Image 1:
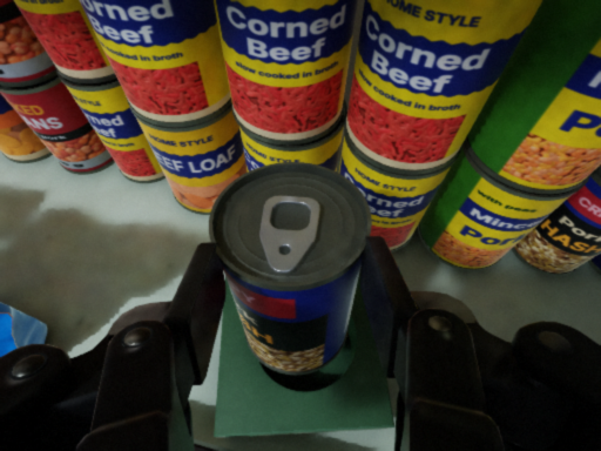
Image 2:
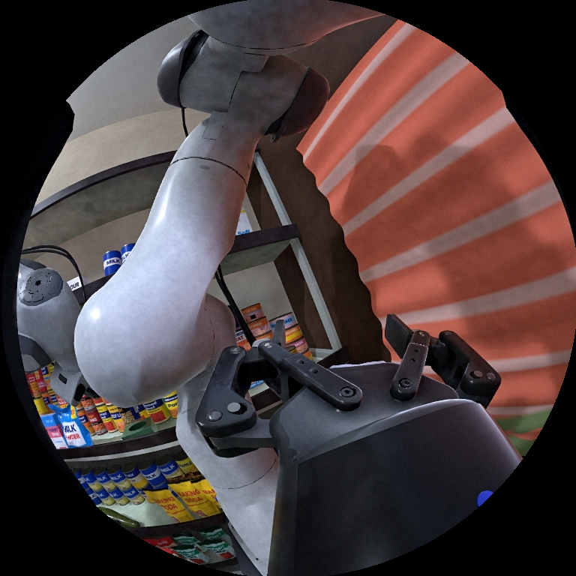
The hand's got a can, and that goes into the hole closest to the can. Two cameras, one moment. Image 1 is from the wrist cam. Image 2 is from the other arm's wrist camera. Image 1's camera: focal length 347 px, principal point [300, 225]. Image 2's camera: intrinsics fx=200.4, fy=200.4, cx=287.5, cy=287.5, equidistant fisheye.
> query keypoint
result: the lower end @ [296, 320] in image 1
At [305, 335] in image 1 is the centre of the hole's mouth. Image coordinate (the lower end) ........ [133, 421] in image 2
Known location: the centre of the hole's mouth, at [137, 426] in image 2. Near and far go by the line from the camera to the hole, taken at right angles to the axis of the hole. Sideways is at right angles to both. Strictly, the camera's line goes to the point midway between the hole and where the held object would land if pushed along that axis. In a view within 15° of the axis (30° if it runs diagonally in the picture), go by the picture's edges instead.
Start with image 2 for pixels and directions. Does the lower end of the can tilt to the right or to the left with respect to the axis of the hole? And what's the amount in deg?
left, 2 degrees

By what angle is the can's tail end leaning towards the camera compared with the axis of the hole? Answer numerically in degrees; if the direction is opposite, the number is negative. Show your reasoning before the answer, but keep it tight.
If it were straight, the can would be seen about 76° from end-on
It's seen about 84° from end-on
Its tail end leans 84 - 76 = 8° further from the camera, so its lower end points nearer to the camera
So: -8
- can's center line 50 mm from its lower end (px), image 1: [293, 267]
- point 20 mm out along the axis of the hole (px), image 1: [305, 324]
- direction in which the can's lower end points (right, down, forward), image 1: [0.02, 0.63, 0.77]
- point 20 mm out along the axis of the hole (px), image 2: [133, 419]
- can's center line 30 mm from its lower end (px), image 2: [128, 410]
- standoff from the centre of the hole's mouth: 15.1 mm
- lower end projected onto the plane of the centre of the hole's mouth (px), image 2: [136, 426]
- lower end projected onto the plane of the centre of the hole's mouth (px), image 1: [296, 328]

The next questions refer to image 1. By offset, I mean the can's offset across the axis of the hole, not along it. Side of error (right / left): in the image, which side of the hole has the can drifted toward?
Left

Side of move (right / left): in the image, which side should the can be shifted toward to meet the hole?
Right
